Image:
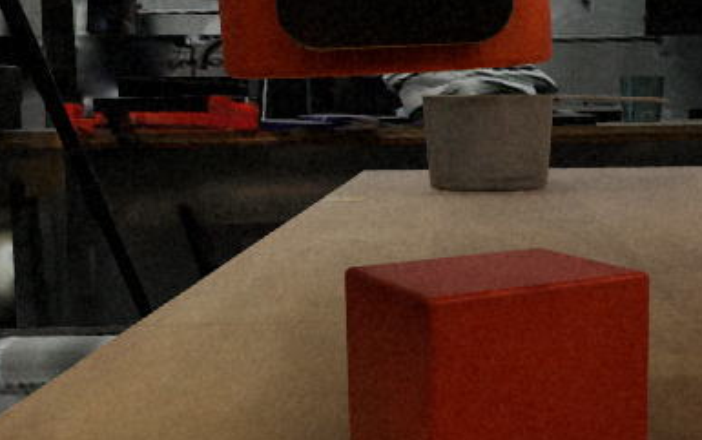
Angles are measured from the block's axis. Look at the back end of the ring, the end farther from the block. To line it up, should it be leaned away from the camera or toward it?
Away
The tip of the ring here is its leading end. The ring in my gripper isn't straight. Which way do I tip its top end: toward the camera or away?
Away from the camera.
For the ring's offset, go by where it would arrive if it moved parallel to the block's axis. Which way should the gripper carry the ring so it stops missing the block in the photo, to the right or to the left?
It should carry it to the right.
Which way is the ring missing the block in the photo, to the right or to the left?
It's missing it to the left.
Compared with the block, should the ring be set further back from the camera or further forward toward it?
Further back
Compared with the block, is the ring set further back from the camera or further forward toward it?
Further forward
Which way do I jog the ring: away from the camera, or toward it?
away
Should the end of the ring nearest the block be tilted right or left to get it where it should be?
left
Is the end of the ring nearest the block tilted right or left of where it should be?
right
